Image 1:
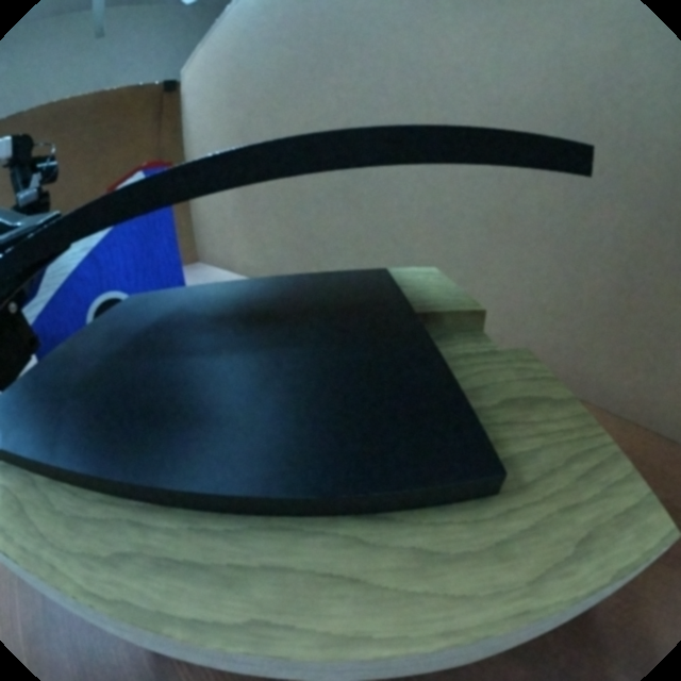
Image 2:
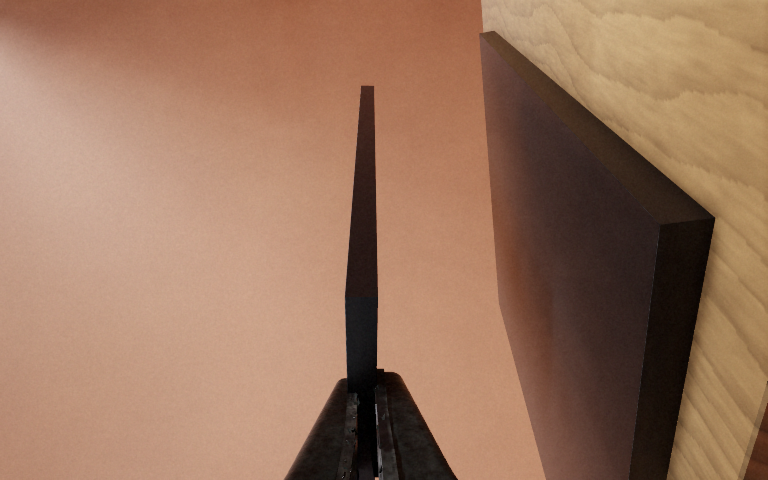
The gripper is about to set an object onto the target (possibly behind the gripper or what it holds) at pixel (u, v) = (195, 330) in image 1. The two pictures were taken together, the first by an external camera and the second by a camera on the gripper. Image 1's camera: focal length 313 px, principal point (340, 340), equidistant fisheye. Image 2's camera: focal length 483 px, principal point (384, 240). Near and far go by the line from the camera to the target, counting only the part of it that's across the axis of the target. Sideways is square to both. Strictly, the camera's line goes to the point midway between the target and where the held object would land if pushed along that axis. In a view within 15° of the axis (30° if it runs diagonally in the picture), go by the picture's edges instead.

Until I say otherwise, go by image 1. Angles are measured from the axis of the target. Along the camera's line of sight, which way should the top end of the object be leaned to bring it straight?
Away from the camera

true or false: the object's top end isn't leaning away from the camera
true

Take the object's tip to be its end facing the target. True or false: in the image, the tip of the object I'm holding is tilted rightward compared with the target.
True

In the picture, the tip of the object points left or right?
right

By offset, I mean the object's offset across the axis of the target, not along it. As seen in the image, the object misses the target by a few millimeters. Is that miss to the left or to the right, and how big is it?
To the right, 21.5 mm

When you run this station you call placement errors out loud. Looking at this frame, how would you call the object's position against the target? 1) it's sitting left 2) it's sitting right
2

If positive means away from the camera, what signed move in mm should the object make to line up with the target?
-6.9 mm

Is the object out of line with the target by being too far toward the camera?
No

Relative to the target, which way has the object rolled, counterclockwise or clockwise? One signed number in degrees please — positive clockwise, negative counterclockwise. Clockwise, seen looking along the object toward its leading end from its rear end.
+1
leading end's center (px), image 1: (241, 165)
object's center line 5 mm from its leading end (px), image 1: (238, 149)
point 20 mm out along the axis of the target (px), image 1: (180, 265)
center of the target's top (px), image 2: (527, 289)
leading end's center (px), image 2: (373, 310)
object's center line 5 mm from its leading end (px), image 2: (357, 310)
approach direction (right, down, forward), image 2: [0.98, -0.13, -0.12]
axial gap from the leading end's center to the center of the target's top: 45.6 mm
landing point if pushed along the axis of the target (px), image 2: (516, 294)
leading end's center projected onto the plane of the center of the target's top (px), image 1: (259, 307)
